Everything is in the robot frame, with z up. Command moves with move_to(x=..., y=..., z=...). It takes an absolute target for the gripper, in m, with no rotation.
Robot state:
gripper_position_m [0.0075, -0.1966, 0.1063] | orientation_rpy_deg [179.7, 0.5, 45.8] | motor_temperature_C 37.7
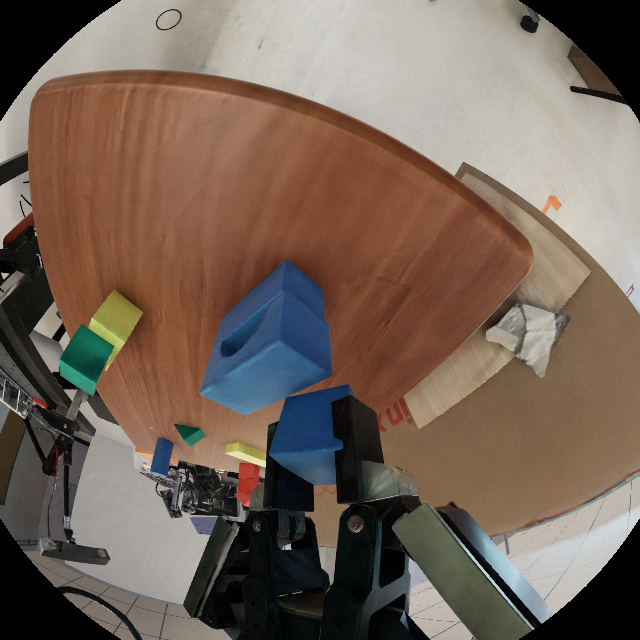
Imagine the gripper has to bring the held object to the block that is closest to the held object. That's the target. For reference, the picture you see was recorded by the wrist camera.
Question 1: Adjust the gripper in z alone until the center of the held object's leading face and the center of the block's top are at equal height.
move_to(x=0.0075, y=-0.1966, z=0.0987)
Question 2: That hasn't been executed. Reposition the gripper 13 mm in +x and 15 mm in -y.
move_to(x=0.0205, y=-0.2116, z=0.1063)
